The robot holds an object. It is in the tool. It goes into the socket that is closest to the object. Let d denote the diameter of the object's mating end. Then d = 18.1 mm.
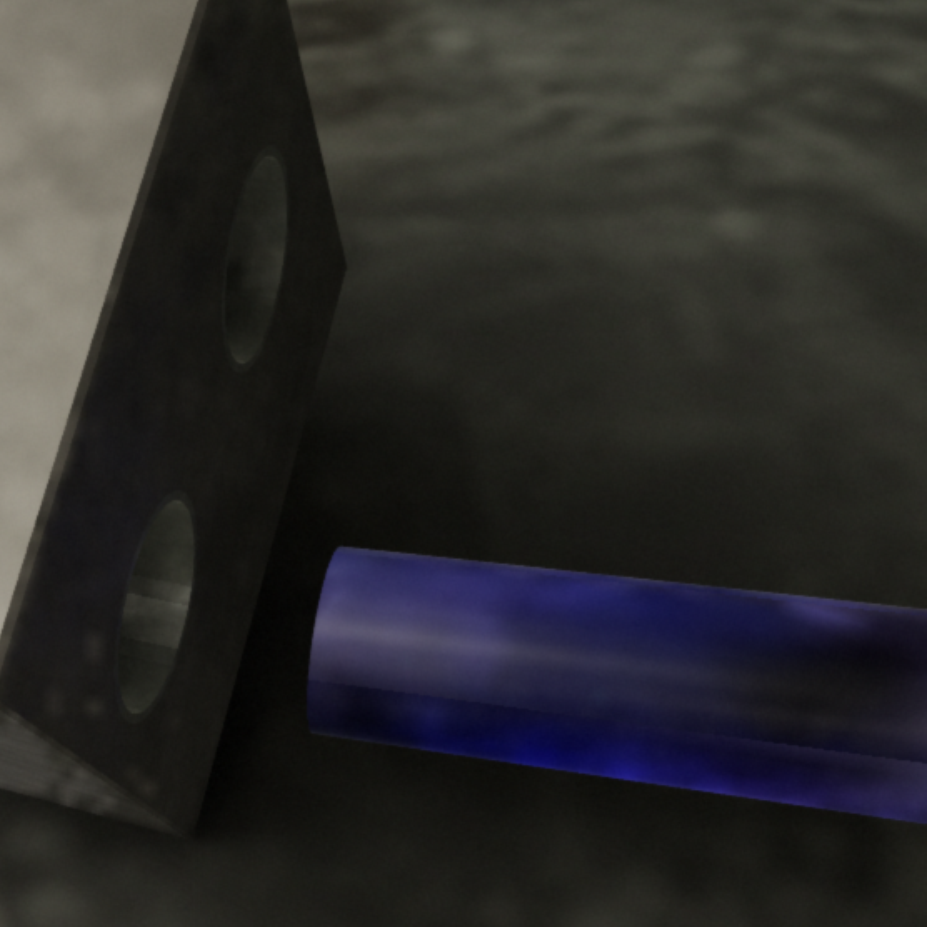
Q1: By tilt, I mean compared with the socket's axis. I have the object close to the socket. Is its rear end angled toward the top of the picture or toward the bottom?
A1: Top

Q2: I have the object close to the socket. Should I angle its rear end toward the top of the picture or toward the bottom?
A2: Bottom

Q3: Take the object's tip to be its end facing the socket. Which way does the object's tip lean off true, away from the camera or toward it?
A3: Toward

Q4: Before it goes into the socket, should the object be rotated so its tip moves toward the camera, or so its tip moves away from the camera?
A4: It should be rotated so its tip moves away from the camera.

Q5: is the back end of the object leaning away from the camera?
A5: yes
